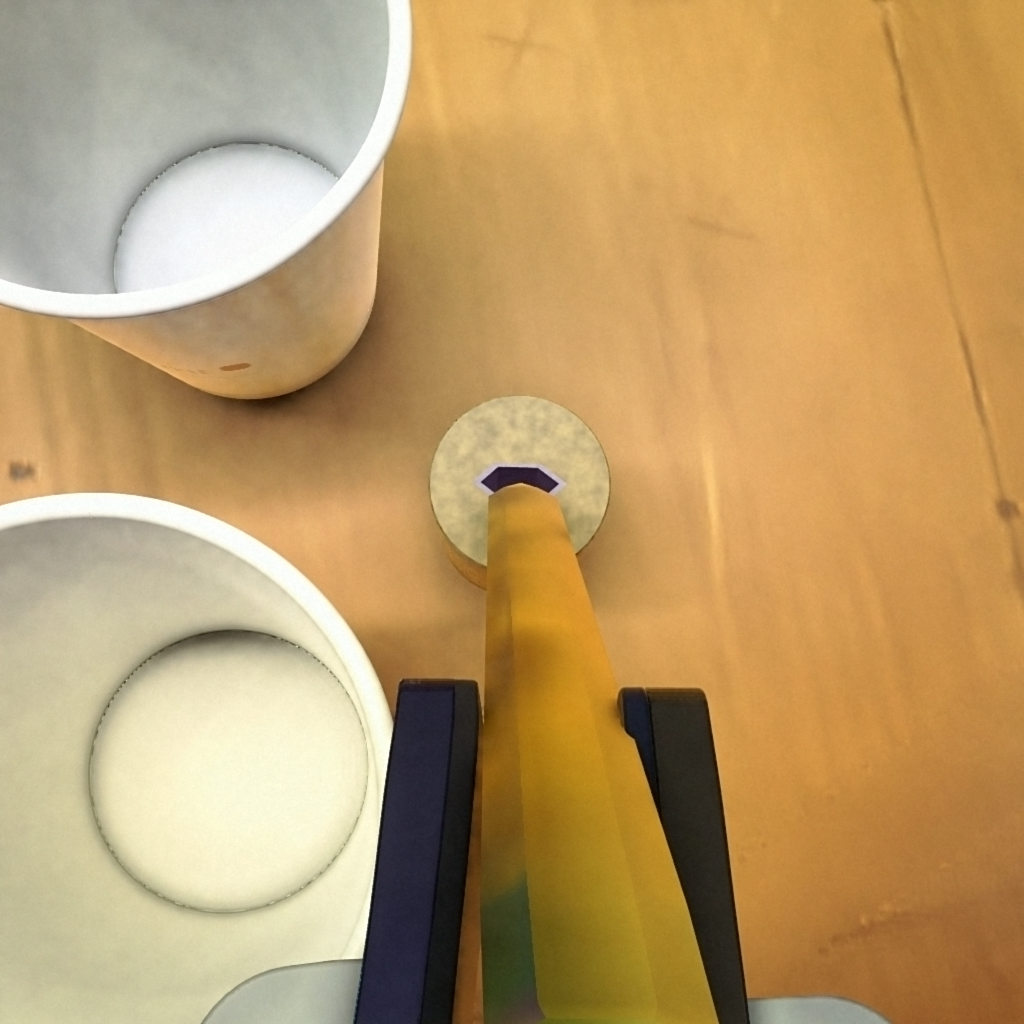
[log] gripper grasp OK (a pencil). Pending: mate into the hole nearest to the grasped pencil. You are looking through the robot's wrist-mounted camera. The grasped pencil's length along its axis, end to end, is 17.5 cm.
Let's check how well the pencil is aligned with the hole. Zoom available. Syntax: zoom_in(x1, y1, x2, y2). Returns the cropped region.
zoom_in(440, 290, 680, 530)
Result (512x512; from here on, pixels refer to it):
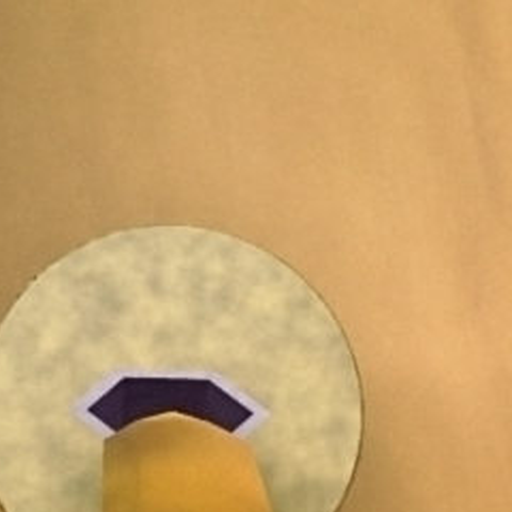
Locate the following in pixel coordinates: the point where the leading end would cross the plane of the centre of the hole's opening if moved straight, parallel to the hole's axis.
[172, 414]
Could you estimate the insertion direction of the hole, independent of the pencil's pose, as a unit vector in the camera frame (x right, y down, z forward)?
[-0.02, 0.15, 0.99]
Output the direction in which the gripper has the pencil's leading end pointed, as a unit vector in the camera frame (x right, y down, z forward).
[-0.02, -0.18, 0.98]
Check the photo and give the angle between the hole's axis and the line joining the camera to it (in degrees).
10
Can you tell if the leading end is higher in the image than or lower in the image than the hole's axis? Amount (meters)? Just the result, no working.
0.000 m
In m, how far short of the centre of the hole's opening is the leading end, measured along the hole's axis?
Can't tell exactly when looking along the axis: probably 0.000 to 0.011 m. A look from the side would help.
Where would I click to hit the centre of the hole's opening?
[170, 412]
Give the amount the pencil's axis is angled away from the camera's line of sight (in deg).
9
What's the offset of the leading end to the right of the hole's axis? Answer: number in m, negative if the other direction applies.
0.000
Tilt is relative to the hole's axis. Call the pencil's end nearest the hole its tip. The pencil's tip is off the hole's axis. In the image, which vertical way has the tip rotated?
Up
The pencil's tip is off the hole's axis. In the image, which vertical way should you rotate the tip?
Down
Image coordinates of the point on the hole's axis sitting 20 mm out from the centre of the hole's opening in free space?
[177, 370]
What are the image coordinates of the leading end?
[172, 413]
